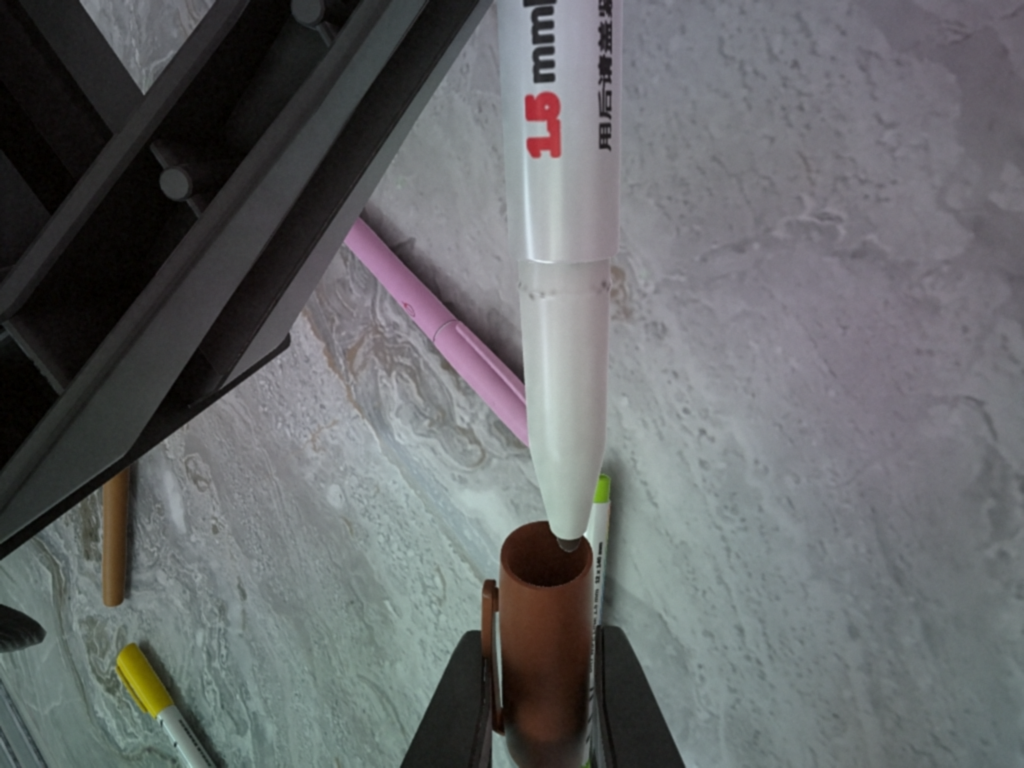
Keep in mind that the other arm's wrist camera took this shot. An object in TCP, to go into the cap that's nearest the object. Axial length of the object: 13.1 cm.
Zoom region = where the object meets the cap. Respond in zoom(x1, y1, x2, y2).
zoom(370, 240, 850, 720)
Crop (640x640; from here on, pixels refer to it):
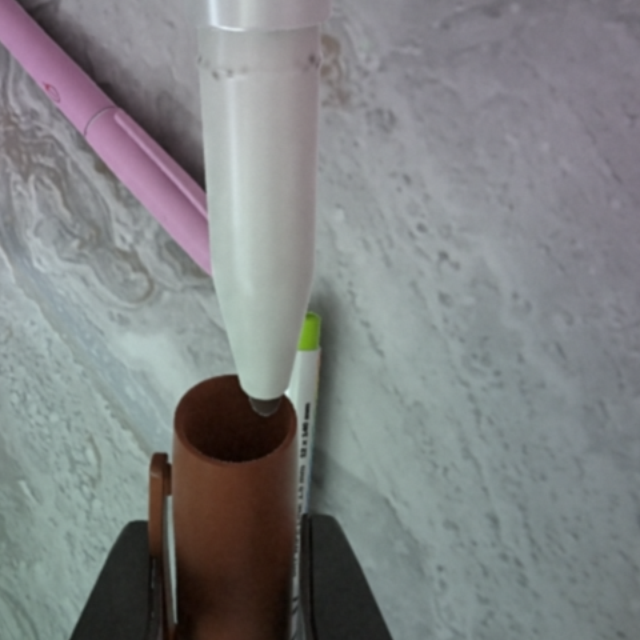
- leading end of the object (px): (265, 413)
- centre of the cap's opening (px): (235, 417)
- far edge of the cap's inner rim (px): (236, 378)
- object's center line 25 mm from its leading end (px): (259, 110)
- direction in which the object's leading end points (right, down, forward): [0.05, 0.94, 0.34]
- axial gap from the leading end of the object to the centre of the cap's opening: 4.9 mm
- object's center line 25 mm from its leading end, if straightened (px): (274, 145)
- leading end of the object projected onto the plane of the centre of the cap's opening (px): (264, 454)
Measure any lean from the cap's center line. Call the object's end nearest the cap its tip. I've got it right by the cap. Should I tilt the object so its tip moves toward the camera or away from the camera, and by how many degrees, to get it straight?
Tip away from the camera, 14°
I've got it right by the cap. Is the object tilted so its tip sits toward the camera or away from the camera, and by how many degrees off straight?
Tip toward the camera, 14°
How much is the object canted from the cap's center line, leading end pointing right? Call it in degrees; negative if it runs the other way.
2
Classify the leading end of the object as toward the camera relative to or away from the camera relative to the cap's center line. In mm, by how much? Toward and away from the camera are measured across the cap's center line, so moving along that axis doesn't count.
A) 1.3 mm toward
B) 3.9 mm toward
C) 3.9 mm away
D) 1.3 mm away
B
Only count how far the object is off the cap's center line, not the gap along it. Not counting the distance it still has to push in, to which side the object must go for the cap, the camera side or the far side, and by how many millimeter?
To the far side, 3.9 mm.
